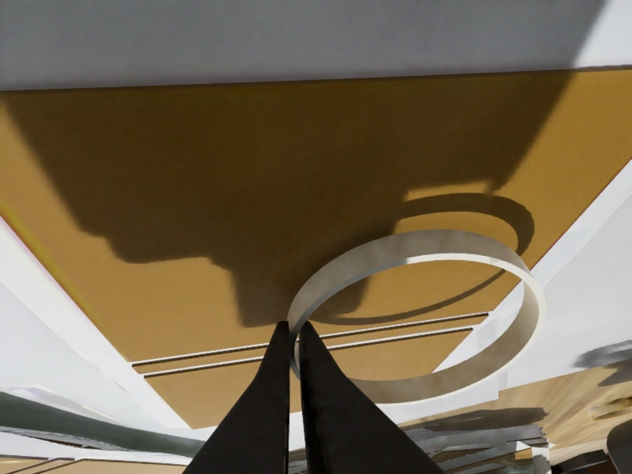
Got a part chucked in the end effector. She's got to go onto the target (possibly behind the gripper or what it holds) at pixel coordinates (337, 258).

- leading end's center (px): [407, 321]
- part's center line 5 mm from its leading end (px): [411, 333]
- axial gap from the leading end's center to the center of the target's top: 13.5 mm
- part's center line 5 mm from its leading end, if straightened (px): [412, 335]

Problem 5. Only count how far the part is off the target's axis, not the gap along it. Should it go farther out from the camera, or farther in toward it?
Farther in toward the camera, 28.4 mm.

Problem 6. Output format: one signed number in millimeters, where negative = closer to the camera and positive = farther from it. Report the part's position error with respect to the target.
28.4

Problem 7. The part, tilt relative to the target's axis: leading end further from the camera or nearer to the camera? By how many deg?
further, 13°

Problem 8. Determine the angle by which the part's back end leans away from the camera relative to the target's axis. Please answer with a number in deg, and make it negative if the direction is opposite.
-13

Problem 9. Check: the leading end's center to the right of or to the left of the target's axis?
right

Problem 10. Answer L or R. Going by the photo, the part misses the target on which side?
R

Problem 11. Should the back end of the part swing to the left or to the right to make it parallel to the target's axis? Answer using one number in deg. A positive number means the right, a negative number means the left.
2
